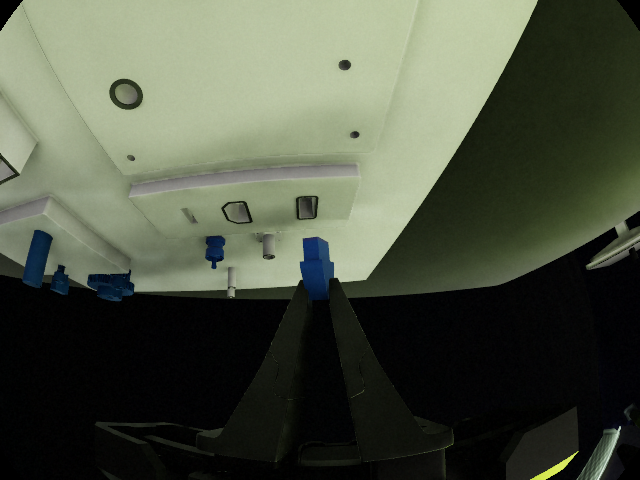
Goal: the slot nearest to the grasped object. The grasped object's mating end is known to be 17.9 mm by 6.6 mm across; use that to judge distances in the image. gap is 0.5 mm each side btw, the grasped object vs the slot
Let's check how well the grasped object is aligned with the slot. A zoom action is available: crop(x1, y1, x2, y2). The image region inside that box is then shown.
crop(210, 150, 400, 340)
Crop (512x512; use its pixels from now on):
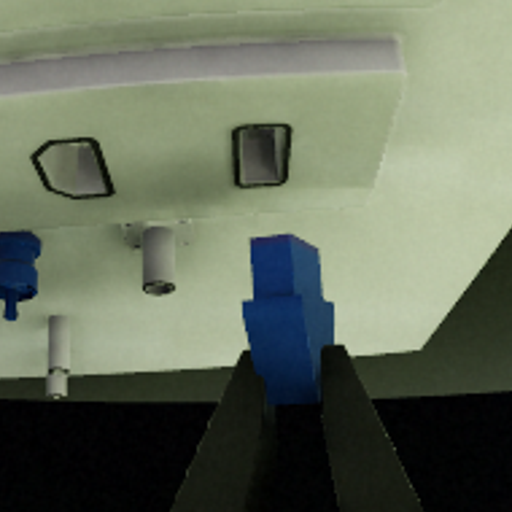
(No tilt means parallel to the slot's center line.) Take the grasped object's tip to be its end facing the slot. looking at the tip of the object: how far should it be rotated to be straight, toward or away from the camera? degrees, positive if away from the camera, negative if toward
+15°
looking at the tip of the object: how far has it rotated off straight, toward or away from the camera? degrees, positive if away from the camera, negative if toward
-15°
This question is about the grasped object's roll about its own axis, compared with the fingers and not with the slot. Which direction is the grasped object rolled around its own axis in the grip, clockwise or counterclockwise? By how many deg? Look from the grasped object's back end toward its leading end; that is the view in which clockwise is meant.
12° counterclockwise
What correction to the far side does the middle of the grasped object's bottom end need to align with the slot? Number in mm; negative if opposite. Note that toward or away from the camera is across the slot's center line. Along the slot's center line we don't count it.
12.0
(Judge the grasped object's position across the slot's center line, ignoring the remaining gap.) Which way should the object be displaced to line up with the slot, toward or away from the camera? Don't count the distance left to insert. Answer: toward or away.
away
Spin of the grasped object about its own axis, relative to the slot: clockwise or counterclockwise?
counterclockwise
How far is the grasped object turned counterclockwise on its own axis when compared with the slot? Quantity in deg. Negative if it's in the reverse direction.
21
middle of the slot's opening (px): (261, 157)
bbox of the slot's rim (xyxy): [241, 128, 282, 183]
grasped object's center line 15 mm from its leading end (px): (293, 335)
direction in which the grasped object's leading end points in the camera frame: [-0.08, -0.98, 0.16]
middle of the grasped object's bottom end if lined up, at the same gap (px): (272, 273)
